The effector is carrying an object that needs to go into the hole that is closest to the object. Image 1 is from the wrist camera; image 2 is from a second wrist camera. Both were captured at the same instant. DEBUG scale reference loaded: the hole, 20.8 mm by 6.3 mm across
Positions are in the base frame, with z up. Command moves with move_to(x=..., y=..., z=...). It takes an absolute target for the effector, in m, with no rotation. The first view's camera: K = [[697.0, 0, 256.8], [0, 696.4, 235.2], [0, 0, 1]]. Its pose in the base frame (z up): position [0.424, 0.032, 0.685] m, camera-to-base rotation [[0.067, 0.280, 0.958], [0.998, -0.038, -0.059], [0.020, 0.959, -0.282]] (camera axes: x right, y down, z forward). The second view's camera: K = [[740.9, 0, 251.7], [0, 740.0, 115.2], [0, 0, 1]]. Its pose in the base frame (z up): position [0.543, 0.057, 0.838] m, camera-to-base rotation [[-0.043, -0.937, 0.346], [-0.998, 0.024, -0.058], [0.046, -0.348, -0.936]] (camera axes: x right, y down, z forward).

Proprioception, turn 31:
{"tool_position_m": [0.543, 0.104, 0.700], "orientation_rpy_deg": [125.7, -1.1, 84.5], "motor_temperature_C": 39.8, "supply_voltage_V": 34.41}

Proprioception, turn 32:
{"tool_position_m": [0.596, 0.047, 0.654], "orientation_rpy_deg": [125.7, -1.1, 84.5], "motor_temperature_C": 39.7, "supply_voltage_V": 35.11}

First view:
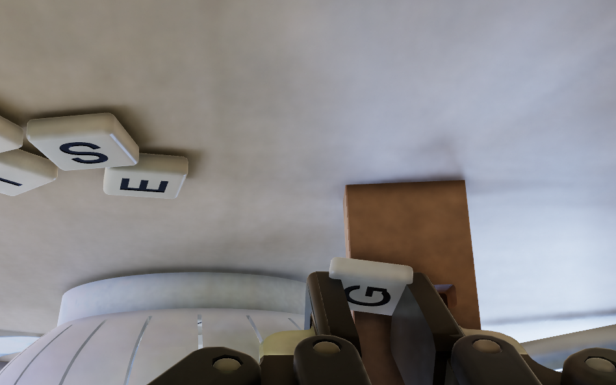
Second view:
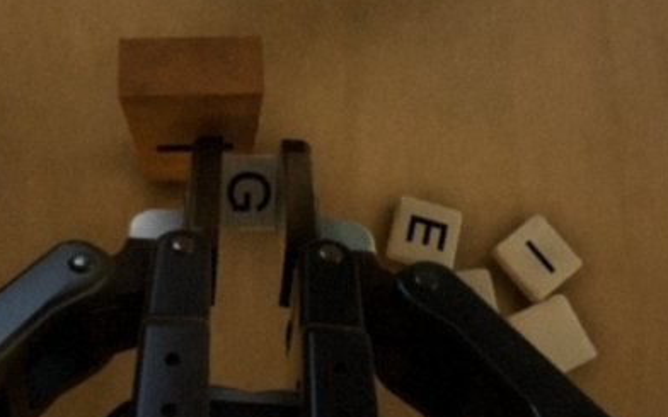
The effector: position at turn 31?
[0.543, 0.104, 0.700]

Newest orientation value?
[125.7, -1.1, 84.5]

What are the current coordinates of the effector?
[0.596, 0.047, 0.654]

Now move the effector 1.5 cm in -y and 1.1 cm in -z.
move_to(x=0.596, y=0.032, z=0.643)
